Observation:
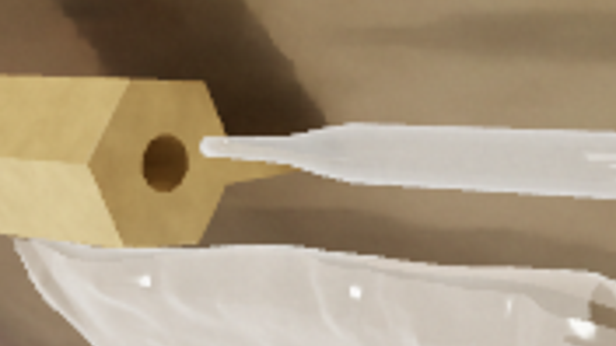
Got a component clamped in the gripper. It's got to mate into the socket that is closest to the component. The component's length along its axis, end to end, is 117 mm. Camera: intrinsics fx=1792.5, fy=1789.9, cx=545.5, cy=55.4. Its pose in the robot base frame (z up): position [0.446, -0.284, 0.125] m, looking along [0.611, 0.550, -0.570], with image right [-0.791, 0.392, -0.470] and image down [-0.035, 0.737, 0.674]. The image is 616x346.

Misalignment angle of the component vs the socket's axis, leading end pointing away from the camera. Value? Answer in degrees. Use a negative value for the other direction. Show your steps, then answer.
If it were straight, the component would be seen about 40° from end-on
It's seen about 41° from end-on
Its back end leans 41 - 40 = 1° away from the camera, so its leading end points towards the camera
=> -1
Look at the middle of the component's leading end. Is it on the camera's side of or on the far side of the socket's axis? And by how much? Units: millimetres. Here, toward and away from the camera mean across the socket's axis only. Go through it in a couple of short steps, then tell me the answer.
Leading end at x=208, y=146, socket at x=165, y=163
Gap along the axis ≈ 10.3 mm
Pushed straight in, it lands at x=156, y=142
Its miss has a component of 10.5 px towards the camera
Scale that way ≈ 6.11 px/mm
Offset = 10.5 / 6.11 = 1.7 mm
=> 1.7 mm to the camera's side
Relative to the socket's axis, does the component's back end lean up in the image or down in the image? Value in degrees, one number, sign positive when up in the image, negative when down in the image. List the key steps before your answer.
Leading end at x=208, y=146
50 mm back along its center line: x=516, y=160
If it were straight, that would be at x=512, y=165
The difference has a component of 4.5 px up in the image
At about 9.21 px/mm, that's 4.5 / 9.21 = 0.5 mm
Its back end leans asin(0.5 / 50) = 1° that way, so its leading end points down in the image
=> 1
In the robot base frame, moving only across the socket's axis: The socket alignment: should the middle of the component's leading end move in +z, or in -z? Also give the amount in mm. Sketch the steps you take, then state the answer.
Move down in the image ≈ 2.6 mm, along [-0.02, 0.67, 0.74]
Move away from the camera ≈ 1.7 mm, along [-0.03, 0.74, -0.67]
z: 2.6 × 0.74 + 1.7 × -0.67 = 0.8 mm
=> 0.8 mm +z
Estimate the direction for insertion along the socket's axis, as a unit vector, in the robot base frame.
[1.00, 0.03, 0.00]
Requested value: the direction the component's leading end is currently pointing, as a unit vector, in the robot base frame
[1.00, 0.03, 0.02]
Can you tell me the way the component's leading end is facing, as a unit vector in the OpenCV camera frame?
[-0.79, 0.00, 0.62]
